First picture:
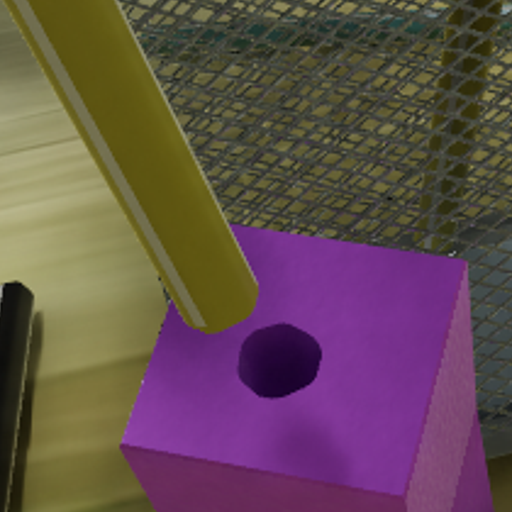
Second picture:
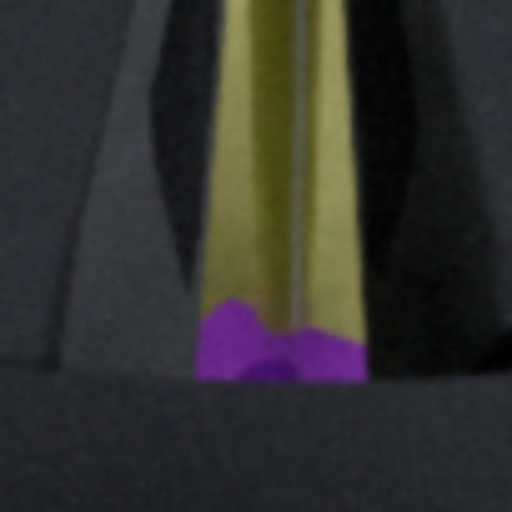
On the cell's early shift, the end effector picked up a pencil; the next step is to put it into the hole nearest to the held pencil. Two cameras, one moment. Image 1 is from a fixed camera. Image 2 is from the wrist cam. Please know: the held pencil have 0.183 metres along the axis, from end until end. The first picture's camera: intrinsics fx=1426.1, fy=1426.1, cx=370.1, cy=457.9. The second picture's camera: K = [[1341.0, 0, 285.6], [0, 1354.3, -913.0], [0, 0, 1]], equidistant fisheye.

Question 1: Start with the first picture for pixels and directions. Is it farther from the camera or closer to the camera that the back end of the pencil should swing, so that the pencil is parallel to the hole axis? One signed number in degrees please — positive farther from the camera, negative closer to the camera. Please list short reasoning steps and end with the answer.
If it were straight, the pencil would be seen about 34° from end-on
It's seen about 50° from end-on
Its back end leans 50 - 34 = 16° farther from the camera, so its leading end points closer to the camera
So: -16
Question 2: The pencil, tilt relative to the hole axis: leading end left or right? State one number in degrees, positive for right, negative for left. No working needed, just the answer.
7
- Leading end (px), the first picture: (221, 303)
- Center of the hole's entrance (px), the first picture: (278, 360)
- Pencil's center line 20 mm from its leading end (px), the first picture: (134, 138)
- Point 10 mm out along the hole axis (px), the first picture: (262, 308)
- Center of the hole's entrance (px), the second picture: (269, 378)
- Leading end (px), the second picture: (284, 313)
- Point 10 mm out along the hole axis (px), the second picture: (261, 334)
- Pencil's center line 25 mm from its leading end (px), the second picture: (284, 222)
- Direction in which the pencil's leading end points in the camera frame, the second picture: [0.00, 0.99, 0.15]
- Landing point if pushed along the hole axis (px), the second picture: (295, 374)
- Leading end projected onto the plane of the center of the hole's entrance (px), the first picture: (247, 375)
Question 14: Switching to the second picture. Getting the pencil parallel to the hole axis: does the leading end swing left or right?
Right
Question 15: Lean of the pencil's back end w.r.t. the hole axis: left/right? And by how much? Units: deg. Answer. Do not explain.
4° right
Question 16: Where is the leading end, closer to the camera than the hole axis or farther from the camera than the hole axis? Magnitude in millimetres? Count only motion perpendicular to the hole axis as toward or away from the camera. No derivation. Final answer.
0.0 mm
